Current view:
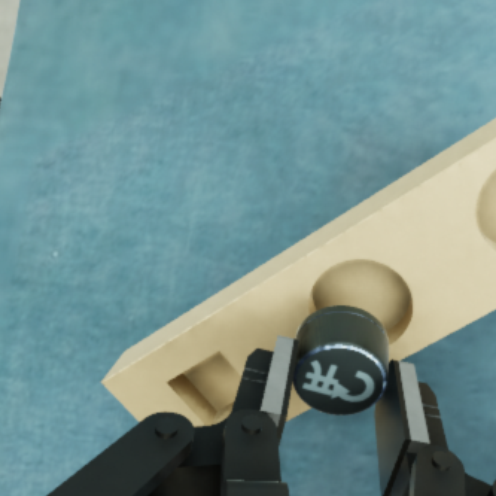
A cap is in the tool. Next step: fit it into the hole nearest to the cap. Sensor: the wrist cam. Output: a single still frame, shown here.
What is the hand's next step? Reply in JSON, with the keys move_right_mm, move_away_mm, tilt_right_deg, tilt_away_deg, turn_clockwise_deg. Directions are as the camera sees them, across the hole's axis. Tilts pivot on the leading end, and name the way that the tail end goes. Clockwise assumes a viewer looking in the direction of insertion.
{"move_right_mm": 5.2, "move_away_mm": -6.3, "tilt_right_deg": -2, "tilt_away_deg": -7, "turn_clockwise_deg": 0}

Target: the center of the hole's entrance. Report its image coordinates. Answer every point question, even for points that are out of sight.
(360, 307)

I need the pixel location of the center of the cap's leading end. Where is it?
(341, 342)

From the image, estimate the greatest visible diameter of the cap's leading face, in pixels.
93

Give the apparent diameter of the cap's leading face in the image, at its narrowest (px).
73

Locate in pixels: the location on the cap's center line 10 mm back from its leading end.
(341, 362)

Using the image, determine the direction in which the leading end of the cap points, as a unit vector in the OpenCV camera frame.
[0.02, -0.50, 0.86]

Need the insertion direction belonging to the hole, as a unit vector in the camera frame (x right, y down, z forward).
[0.04, -0.38, 0.92]

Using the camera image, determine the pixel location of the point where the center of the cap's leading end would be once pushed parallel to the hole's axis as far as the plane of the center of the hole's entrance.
(344, 322)

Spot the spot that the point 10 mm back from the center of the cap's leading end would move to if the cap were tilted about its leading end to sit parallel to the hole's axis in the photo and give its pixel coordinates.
(340, 359)
